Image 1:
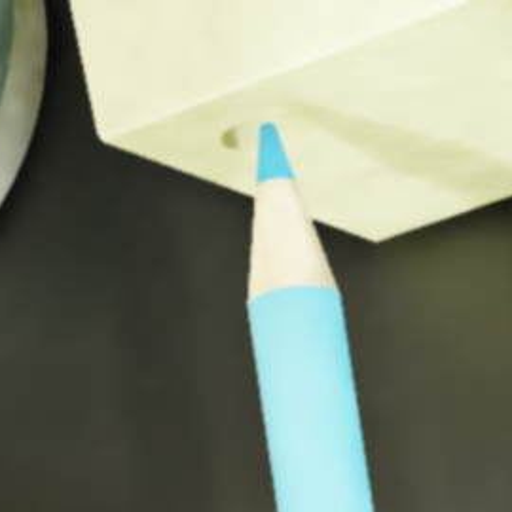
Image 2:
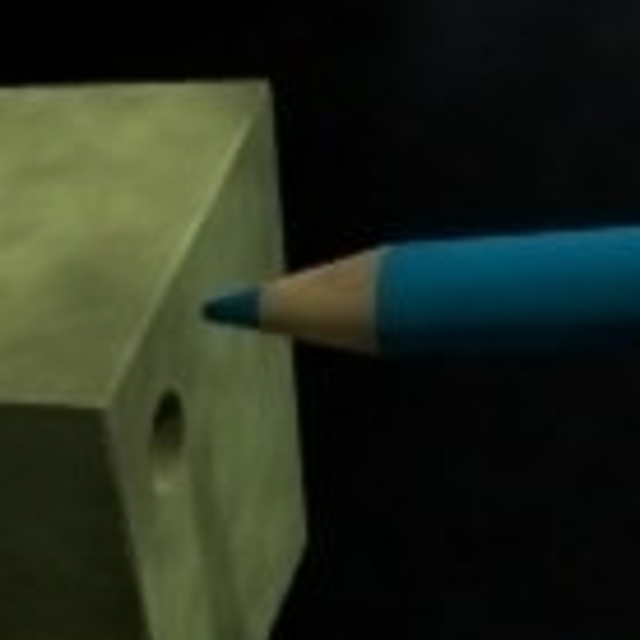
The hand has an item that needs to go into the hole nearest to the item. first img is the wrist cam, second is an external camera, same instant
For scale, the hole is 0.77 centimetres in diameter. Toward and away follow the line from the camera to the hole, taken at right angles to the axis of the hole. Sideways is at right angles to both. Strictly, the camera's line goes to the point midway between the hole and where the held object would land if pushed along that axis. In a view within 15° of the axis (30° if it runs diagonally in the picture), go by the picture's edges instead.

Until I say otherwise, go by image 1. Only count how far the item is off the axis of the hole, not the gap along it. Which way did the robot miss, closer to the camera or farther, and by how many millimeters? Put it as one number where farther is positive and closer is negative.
-9.3 mm

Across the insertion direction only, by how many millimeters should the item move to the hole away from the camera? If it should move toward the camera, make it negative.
+9.3 mm

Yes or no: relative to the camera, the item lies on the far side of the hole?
No

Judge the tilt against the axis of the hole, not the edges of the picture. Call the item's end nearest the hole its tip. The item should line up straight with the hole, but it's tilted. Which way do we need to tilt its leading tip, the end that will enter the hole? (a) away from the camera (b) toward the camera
b

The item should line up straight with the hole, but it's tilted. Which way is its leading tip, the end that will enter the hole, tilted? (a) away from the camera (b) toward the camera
a

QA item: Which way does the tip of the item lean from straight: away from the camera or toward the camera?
The tip leans 4° away from the camera.

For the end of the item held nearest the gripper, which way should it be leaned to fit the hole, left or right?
right

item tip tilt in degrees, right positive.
3
